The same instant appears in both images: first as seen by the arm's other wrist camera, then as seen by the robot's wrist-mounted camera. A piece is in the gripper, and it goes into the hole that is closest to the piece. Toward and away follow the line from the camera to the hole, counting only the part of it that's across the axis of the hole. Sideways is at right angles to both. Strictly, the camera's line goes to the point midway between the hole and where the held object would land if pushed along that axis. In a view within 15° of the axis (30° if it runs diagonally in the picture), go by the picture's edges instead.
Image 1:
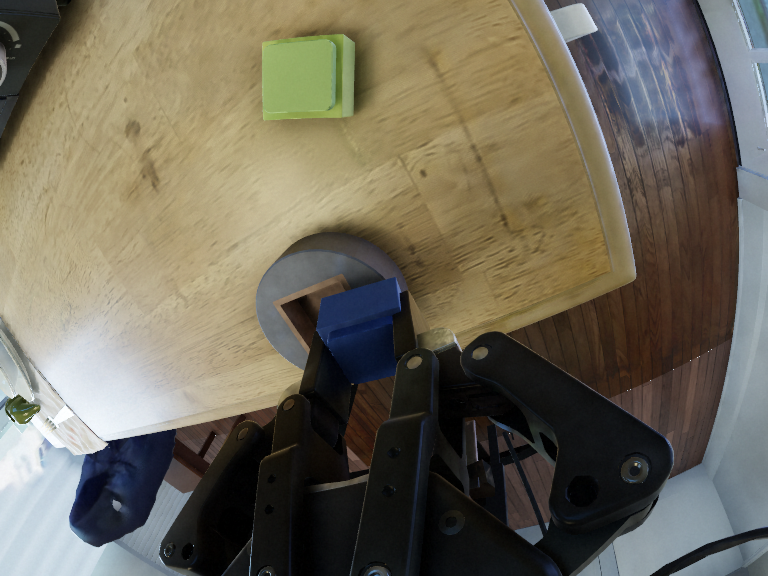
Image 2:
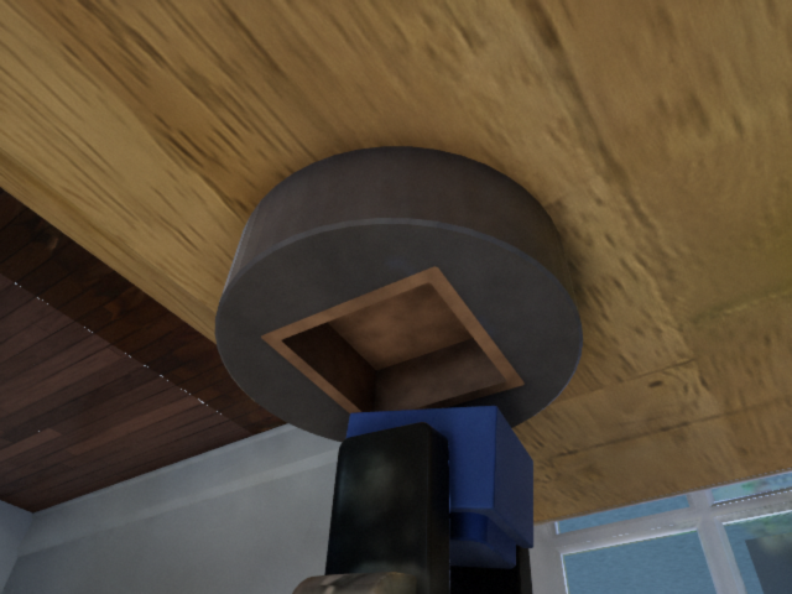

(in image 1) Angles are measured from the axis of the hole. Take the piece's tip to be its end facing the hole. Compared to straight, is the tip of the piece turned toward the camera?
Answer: Yes
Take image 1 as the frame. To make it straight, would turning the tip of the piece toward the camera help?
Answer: No
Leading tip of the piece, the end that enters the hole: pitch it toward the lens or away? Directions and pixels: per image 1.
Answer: Away
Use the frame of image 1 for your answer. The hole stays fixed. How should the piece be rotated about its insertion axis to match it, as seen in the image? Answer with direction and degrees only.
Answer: counterclockwise 9 degrees
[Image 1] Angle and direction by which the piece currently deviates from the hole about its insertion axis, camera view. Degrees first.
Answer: 9° clockwise
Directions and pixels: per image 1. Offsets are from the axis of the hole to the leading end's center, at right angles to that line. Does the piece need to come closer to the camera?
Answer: No.
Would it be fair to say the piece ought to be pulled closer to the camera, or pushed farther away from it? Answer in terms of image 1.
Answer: pushed
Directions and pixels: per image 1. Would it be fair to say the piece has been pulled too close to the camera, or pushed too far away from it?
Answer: pulled
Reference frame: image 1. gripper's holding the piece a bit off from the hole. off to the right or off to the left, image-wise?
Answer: to the right
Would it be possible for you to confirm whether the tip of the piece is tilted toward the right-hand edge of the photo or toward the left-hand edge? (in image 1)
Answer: It is tilted toward the left-hand edge.
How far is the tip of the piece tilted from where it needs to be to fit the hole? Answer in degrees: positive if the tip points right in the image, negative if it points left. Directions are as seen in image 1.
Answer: -12°
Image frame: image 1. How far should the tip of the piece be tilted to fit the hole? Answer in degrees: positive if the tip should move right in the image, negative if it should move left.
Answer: +12°
